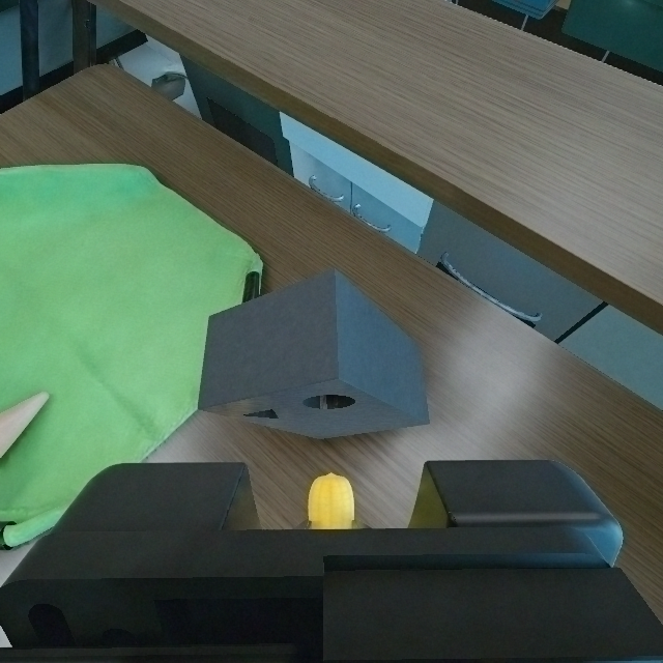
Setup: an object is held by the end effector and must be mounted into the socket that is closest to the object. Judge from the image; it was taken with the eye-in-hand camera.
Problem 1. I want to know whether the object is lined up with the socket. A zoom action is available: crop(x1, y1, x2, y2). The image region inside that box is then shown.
crop(250, 360, 470, 580)
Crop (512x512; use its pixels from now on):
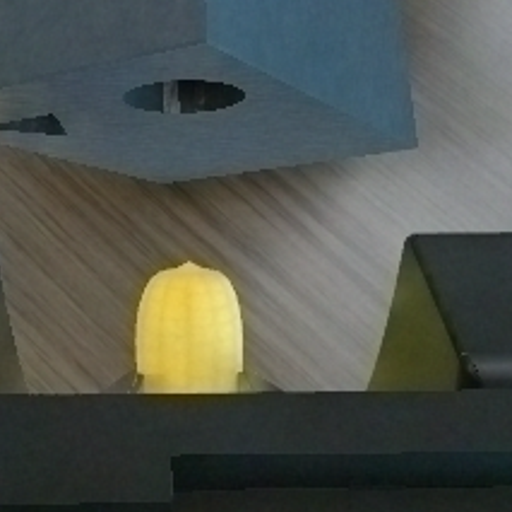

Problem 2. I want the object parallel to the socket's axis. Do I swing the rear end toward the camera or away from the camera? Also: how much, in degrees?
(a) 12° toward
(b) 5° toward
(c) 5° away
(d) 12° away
a

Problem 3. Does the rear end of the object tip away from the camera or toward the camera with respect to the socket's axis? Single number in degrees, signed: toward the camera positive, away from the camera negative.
-12
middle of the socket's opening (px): (183, 97)
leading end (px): (188, 261)
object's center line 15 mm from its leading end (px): (189, 355)
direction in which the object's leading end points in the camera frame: [-0.01, -0.97, 0.23]
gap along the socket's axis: 28.0 mm
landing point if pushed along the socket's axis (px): (184, 101)
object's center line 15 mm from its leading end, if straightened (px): (190, 357)
